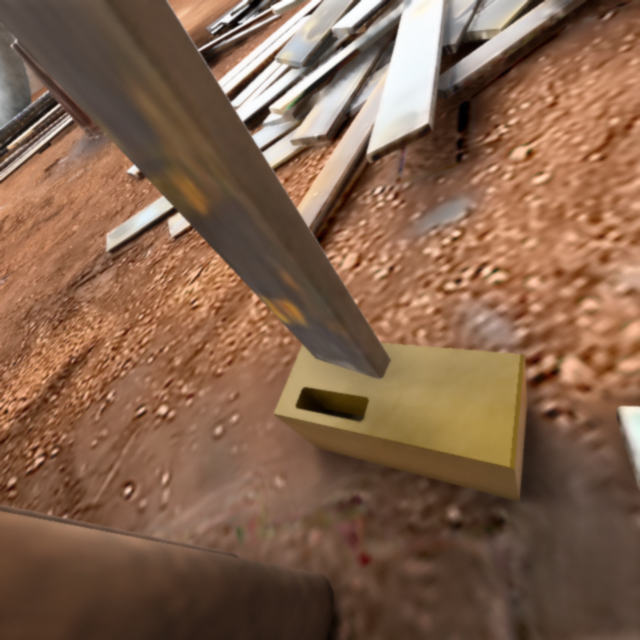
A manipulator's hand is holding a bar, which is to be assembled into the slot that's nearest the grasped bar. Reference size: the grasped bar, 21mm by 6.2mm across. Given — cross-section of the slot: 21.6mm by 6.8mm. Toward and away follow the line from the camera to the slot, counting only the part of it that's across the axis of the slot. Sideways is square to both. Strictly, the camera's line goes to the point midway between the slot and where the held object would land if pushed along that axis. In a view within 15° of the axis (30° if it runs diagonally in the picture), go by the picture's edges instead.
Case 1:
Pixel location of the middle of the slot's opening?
(330, 403)
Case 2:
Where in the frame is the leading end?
(350, 357)
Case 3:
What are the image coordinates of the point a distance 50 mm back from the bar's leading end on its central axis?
(234, 210)
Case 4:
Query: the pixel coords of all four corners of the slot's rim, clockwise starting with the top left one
(302, 386), (369, 397), (362, 422), (294, 408)
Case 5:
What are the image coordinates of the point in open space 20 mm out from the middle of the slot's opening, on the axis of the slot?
(297, 368)
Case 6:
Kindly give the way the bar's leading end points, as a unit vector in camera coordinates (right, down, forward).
[0.43, 0.54, 0.72]
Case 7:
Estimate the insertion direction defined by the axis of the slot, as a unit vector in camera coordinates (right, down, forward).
[0.41, 0.57, 0.71]
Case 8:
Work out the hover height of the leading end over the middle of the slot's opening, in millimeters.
11.0 mm
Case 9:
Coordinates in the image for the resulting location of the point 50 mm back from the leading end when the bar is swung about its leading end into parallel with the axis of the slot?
(240, 202)
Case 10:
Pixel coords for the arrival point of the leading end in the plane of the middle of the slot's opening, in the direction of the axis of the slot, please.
(364, 377)
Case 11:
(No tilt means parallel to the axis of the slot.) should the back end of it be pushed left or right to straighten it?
right
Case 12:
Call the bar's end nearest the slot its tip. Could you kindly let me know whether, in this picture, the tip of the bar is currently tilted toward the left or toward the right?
The tip is tilted toward the right.
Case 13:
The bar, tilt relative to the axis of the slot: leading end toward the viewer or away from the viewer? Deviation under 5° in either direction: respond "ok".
ok
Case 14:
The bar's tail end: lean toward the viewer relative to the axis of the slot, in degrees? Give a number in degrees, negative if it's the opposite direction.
1
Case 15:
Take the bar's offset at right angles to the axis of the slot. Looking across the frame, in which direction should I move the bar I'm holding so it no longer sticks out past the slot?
To the left.
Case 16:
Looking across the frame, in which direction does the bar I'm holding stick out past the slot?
To the right.
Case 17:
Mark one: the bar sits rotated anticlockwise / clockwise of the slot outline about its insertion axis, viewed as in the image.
clockwise
